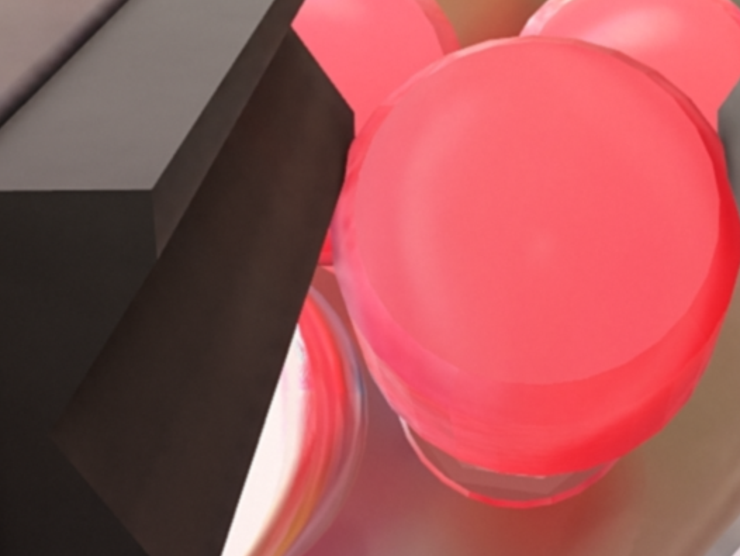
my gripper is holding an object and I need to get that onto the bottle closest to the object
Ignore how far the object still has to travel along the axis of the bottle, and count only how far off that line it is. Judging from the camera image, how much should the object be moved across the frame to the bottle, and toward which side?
2 mm toward the left
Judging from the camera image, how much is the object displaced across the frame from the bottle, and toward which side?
2 mm toward the right
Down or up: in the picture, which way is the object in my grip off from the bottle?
up
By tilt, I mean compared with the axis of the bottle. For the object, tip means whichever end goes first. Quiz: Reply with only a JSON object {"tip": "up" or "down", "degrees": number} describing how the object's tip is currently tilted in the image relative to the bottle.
{"tip": "down", "degrees": 14}
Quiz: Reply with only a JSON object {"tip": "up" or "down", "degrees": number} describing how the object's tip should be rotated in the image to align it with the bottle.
{"tip": "up", "degrees": 14}
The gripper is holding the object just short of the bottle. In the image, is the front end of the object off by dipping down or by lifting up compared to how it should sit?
down
